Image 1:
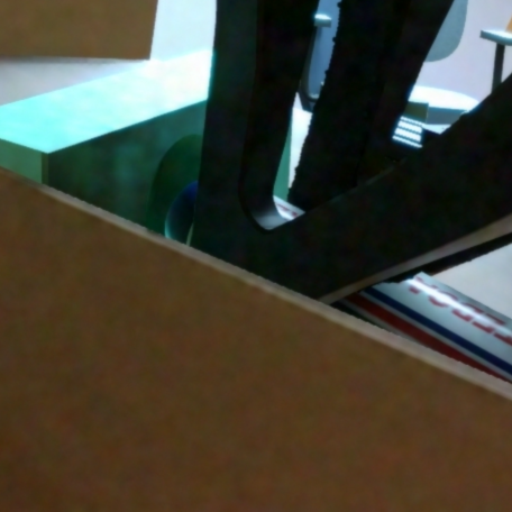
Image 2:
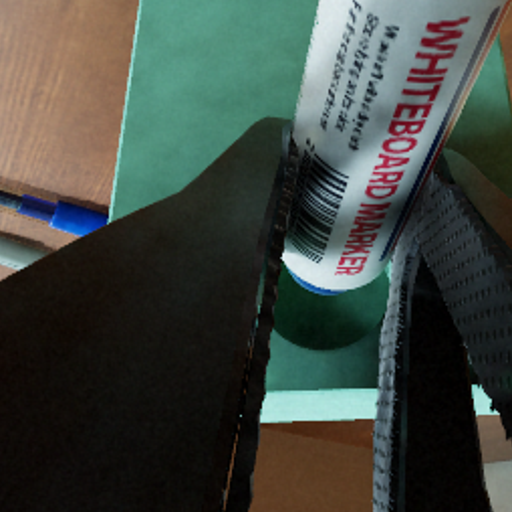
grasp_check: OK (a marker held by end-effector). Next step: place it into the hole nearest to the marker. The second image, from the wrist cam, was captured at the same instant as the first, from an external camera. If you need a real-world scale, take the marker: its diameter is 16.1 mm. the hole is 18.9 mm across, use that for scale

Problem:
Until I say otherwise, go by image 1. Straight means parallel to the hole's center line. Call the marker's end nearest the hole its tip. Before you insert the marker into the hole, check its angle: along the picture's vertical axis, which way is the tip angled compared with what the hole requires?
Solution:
Up
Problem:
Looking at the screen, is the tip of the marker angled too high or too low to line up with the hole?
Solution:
Too high
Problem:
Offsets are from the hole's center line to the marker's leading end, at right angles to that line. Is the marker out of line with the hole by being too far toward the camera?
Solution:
No
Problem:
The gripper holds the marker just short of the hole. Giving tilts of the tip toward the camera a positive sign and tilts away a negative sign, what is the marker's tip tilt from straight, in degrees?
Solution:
-9°
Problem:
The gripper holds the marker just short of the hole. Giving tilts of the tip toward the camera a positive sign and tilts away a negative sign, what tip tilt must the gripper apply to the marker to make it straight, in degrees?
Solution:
+9°
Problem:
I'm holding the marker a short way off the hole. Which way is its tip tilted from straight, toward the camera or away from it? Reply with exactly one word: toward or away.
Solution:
away
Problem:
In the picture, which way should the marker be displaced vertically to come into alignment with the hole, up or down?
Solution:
Up
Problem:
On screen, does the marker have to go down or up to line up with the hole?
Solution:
Up
